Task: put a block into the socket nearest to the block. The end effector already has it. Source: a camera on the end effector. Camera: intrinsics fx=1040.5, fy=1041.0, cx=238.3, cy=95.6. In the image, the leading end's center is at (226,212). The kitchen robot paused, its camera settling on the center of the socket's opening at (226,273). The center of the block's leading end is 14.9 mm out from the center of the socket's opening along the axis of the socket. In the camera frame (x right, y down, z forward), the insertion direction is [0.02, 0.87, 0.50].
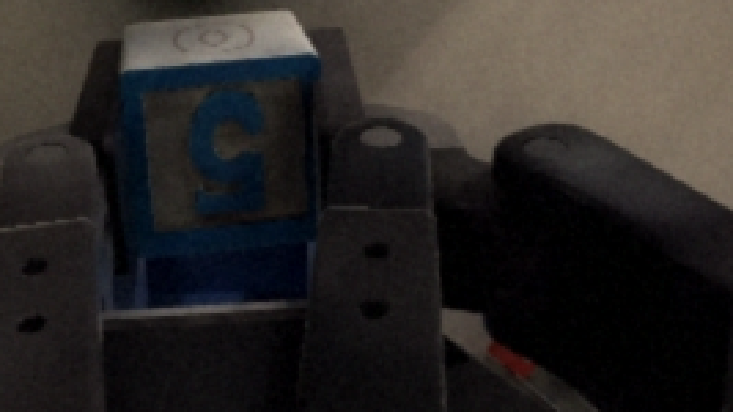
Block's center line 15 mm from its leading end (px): (219,125)
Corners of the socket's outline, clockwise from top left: (142,220), (308,215), (324,334), (130,339)
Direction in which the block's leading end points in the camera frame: [0.07, 0.95, 0.30]
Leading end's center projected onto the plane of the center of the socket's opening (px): (228,282)
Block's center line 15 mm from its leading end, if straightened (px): (224,134)
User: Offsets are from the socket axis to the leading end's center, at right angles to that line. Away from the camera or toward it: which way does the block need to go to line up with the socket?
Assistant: away
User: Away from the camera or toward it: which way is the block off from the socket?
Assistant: toward
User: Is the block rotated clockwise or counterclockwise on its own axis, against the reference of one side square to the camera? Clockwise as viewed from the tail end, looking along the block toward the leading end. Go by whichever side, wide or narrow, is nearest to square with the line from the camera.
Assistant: Counterclockwise
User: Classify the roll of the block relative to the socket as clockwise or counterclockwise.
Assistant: Counterclockwise
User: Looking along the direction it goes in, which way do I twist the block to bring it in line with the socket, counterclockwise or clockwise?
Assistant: Twist it 4° clockwise.
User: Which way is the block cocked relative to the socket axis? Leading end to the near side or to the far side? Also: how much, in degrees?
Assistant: 13° to the near side
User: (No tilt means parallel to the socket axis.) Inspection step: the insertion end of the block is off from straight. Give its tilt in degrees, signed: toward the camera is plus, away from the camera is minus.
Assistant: 13°
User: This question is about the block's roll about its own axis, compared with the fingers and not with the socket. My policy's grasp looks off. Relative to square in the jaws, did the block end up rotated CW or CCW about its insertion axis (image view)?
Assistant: CCW
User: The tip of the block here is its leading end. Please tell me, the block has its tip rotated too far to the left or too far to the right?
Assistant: Too far to the right.
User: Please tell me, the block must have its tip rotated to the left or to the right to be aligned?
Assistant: To the left.
